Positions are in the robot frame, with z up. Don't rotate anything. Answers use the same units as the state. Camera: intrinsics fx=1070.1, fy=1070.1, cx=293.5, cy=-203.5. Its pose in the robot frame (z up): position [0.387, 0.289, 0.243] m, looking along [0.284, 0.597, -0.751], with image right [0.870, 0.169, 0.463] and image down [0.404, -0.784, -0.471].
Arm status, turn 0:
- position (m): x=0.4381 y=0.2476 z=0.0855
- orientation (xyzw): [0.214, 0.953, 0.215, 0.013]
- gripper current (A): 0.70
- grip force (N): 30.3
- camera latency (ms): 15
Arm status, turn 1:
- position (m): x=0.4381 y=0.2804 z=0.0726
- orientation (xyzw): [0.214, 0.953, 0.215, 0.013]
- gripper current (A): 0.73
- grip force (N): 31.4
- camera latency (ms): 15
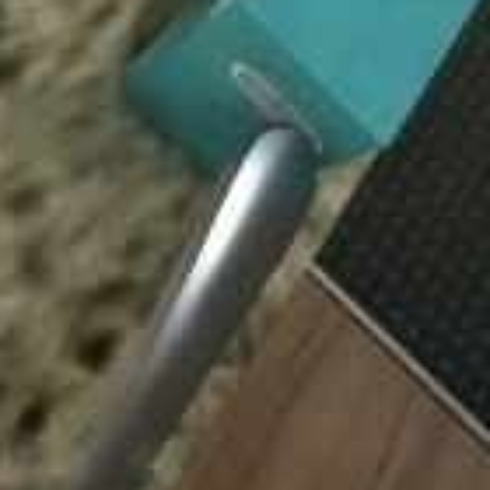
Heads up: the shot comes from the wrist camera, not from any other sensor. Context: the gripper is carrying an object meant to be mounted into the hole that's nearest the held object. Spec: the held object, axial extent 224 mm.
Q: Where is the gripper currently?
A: x=0.4381 y=0.2804 z=0.0726
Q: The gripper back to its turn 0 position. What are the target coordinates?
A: x=0.4381 y=0.2476 z=0.0855
